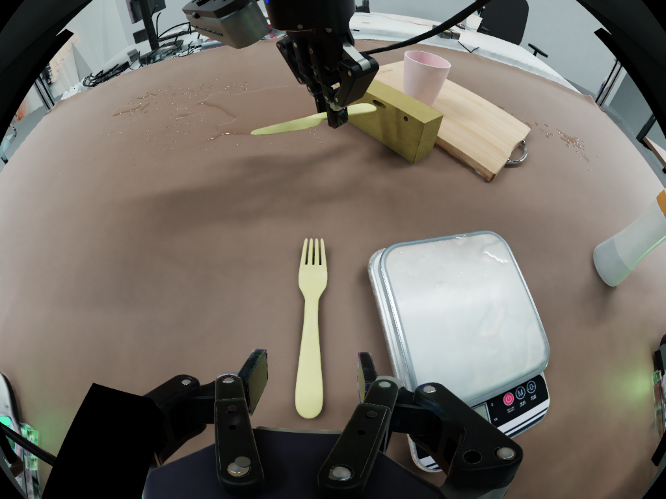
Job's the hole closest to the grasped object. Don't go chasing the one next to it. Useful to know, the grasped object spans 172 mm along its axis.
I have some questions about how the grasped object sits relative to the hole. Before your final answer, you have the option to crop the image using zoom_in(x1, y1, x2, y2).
zoom_in(320, 60, 420, 160)
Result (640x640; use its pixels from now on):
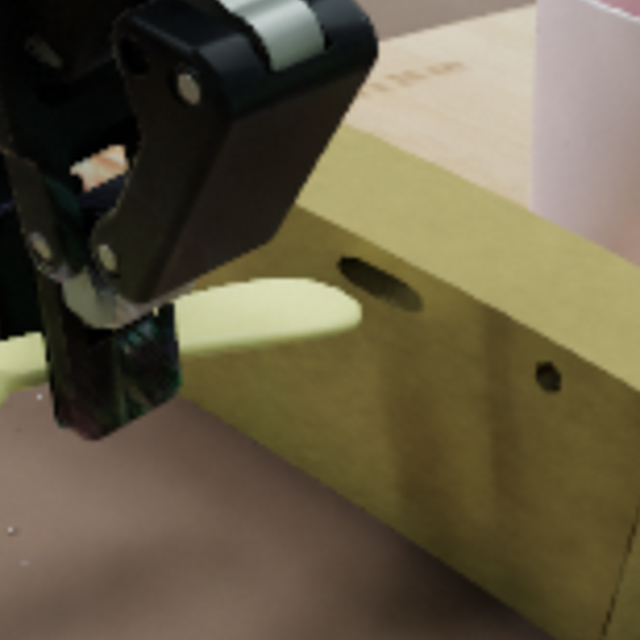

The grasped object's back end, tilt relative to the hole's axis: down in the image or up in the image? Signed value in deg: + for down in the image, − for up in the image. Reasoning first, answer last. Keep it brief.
Leading end at (344, 299)
50 mm back along its center line: (165, 330)
If it were straight, that would be at (162, 369)
The difference has a component of 34.0 px up in the image
At about 5.19 px/mm, that's 34.0 / 5.19 = 6.6 mm
Its back end leans asin(6.6 / 50) = 8° that way, so its leading end points down in the image
Answer: -8

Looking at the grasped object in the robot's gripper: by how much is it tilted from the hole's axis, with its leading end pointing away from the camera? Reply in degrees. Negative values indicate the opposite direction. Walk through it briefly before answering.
If it were straight, the grasped object would be seen about 47° from end-on
It's seen about 42° from end-on
Its back end leans 47 - 42 = 5° closer to the camera, so its leading end points farther from the camera
Answer: 5

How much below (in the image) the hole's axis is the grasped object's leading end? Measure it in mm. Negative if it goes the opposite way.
0.6
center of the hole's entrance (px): (379, 283)
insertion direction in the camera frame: [0.76, -0.54, 0.35]
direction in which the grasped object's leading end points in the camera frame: [0.75, -0.45, 0.48]
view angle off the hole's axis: 46°
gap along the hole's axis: 8.6 mm
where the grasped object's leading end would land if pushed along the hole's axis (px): (372, 289)
